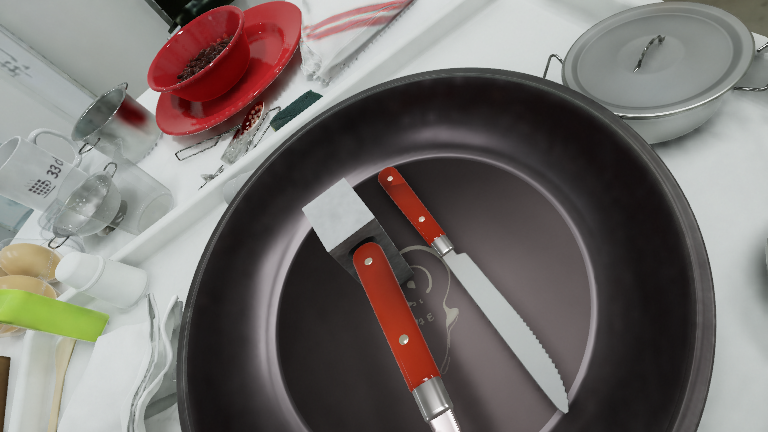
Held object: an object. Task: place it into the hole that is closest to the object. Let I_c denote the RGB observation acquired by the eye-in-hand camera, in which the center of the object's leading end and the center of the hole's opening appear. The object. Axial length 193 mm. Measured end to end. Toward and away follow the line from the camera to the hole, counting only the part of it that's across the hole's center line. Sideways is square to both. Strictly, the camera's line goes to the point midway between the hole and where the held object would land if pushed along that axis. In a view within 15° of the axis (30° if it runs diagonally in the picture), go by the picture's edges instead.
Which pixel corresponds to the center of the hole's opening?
x=362, y=248
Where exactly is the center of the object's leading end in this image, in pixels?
x=363, y=246
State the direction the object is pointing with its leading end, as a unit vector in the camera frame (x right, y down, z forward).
[-0.34, -0.60, 0.72]
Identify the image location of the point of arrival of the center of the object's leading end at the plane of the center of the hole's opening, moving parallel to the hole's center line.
x=361, y=243
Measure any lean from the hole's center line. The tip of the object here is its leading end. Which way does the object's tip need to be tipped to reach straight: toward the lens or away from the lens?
Toward the lens, by 7°.
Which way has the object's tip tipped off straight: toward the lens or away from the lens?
Away from the lens, by 7°.
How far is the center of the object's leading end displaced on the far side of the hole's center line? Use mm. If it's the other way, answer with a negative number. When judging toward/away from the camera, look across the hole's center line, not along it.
-4
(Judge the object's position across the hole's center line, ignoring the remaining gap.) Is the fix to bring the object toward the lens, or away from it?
Away from the lens, 4 mm.
